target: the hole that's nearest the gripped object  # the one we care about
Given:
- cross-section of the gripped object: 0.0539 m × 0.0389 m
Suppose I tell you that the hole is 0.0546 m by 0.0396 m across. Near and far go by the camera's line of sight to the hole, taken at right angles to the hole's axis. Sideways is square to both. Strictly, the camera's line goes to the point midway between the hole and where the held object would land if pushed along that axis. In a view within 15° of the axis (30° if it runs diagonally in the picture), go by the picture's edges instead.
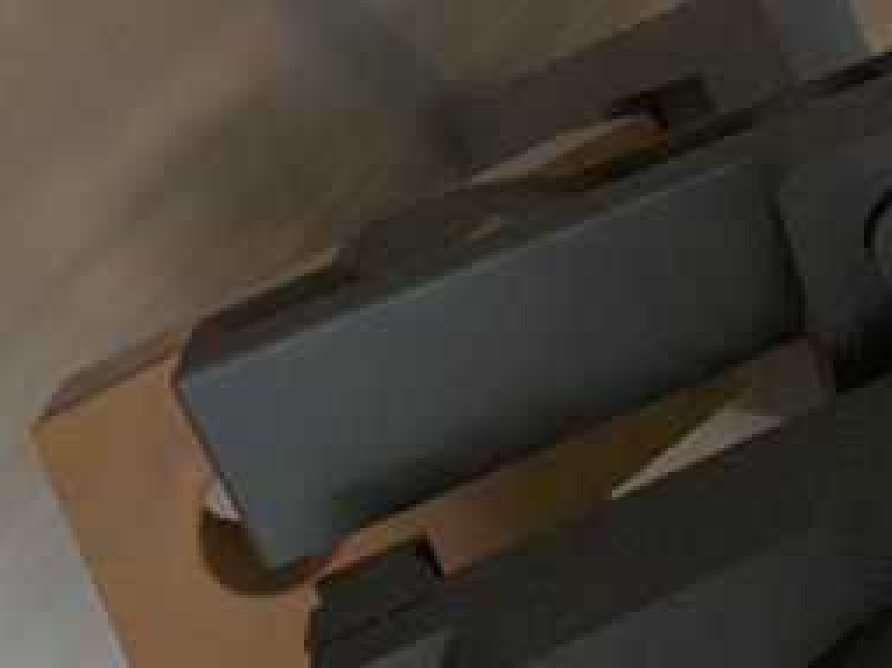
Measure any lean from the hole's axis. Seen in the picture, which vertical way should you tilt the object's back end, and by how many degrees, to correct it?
Down, 3°
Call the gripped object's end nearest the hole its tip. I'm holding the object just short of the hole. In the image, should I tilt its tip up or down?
Up
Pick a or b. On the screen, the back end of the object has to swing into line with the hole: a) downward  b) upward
a
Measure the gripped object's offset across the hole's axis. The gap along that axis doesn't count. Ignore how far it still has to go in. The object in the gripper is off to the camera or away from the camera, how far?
Away from the camera, 3.7 mm.
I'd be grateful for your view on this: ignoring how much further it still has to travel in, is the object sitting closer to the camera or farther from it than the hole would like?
farther
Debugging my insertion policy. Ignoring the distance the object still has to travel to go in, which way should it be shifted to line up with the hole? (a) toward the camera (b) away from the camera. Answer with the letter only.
a
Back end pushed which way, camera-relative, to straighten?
Toward the camera.
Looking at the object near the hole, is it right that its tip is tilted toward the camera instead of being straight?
Yes
